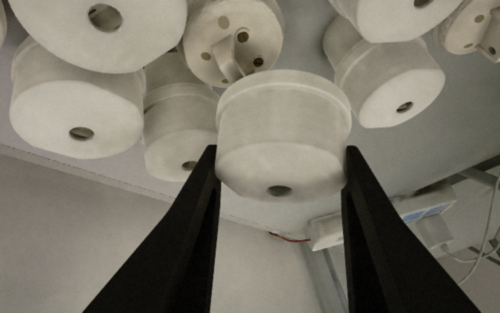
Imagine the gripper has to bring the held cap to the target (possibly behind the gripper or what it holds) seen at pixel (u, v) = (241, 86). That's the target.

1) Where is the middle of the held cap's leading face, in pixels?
(282, 117)
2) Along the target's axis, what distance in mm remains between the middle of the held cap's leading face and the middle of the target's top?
16 mm
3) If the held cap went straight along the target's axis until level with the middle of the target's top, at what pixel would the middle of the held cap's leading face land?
(270, 87)
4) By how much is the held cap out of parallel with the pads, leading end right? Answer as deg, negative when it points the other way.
1
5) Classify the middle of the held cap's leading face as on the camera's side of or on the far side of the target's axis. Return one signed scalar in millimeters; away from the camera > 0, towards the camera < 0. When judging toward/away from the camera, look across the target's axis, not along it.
7
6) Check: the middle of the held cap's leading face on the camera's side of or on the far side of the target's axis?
far side
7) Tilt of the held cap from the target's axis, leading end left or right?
right
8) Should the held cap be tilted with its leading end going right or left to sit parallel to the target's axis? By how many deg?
left, 19°
